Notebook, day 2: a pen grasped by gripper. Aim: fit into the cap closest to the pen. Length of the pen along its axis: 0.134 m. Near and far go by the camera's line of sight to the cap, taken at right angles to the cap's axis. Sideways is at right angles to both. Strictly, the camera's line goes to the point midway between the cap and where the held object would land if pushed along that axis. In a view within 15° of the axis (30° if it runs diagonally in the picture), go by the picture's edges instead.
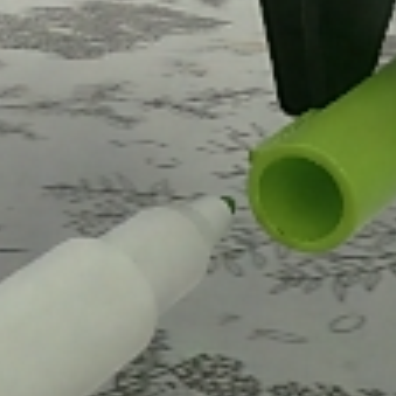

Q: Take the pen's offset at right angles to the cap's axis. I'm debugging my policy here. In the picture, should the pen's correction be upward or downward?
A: Downward

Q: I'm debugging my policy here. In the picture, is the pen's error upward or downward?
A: Upward

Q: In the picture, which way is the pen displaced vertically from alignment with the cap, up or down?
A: Up
